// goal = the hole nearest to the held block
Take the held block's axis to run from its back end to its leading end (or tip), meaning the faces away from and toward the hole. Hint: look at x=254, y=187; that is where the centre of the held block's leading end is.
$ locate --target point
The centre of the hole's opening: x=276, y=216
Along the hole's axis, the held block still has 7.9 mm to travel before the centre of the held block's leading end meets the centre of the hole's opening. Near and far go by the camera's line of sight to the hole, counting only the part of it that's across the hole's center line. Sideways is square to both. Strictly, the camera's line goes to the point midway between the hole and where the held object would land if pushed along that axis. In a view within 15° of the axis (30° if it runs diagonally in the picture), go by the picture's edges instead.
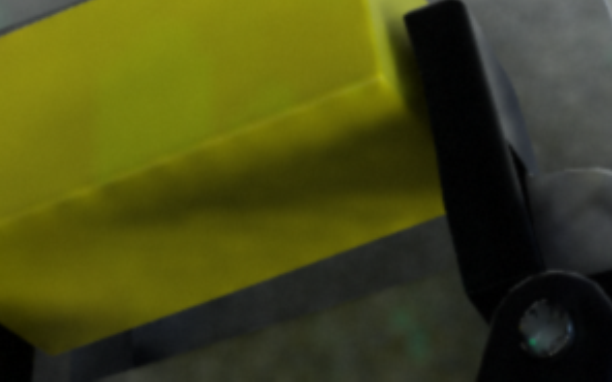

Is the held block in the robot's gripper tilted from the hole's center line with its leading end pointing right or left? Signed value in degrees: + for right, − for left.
1
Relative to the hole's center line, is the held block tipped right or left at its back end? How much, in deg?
Left, 1 deg
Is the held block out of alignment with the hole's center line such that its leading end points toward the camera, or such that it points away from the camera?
Toward
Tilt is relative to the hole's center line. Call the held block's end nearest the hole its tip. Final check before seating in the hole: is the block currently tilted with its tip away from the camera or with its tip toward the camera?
It is tilted with its tip 3° toward the camera.
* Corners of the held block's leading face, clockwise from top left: x=58, y=173, x=449, y=23, x=492, y=203, x=46, y=361
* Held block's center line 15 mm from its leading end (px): x=199, y=127
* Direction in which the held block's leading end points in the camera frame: [0.39, 0.65, 0.65]
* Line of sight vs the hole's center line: 37 deg
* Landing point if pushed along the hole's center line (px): x=278, y=215
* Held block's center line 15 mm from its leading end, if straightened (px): x=204, y=128
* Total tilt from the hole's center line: 3 deg
